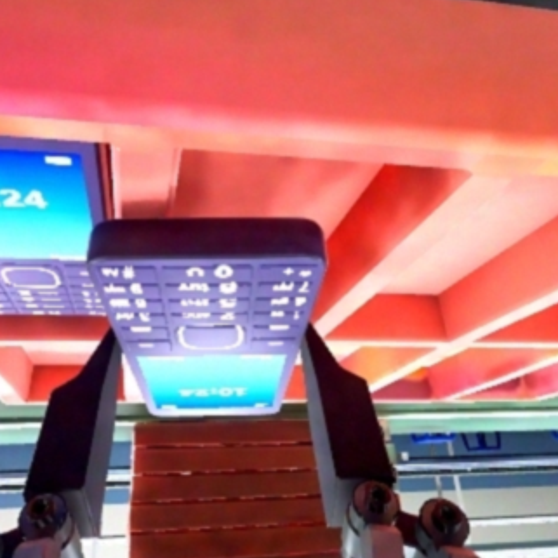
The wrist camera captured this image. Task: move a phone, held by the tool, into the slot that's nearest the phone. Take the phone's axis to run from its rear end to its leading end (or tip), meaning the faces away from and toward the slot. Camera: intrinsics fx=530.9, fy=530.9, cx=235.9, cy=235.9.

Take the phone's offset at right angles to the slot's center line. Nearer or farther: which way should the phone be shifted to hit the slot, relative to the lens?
Nearer
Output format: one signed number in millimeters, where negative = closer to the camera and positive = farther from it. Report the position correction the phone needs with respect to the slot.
-13.1
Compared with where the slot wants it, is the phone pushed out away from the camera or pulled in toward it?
Pushed out
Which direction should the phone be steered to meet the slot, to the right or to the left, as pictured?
It should be steered to the right.
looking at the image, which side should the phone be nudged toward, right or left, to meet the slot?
right
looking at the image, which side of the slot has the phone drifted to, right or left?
left
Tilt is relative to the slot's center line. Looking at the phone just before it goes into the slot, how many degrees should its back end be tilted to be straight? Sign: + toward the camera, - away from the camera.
-7°
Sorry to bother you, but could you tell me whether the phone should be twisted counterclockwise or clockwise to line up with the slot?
Clockwise
